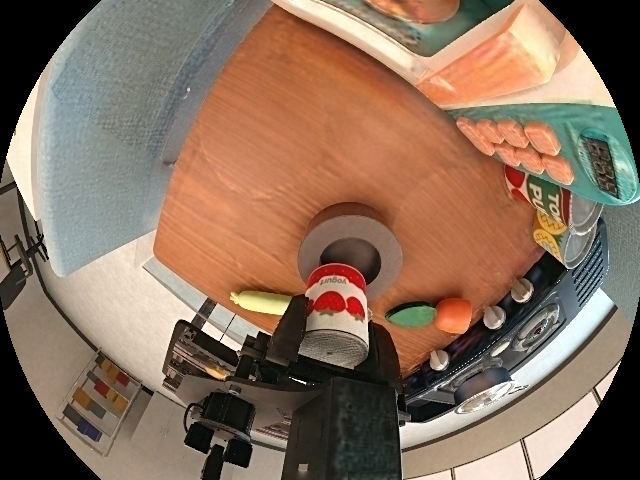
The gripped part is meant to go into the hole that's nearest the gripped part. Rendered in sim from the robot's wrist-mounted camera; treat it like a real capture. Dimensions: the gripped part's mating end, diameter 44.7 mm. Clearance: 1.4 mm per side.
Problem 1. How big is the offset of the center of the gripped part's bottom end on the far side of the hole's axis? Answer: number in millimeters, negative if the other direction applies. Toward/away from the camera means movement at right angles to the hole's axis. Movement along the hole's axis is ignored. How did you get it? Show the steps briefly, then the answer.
Leading end at [336, 285], hole at [350, 265]
Gap along the axis ≈ 4.5 mm
Pushed straight in, it lands at [336, 281]
Its miss has a component of 15.8 px away from the camera
Scale that way ≈ 1.05 px/mm
Offset = 15.8 / 1.05 = 15.0 mm
Answer: 15.0
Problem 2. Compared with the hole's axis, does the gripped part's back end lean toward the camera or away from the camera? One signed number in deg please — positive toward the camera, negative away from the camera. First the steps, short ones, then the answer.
If it were straight, the gripped part would be seen about 38° from end-on
It's seen about 43° from end-on
Its back end leans 43 - 38 = 5° away from the camera, so its leading end points toward the camera
Answer: -5
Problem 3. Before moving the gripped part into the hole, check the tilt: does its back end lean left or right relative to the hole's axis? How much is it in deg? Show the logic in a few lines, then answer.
Leading end at [336, 285]
50 mm back along its center line: [331, 339]
If it were straight, that would be at [334, 335]
The difference has a component of 3.4 px left
At about 1.64 px/mm, that's 3.4 / 1.64 = 2.1 mm
Its back end leans asin(2.1 / 50) = 2° that way, so its leading end points right
Answer: Left, 2 degrees
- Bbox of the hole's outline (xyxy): [319, 237, 381, 289]
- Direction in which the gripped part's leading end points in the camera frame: [0.12, -0.52, 0.85]
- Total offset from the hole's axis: 18.4 mm
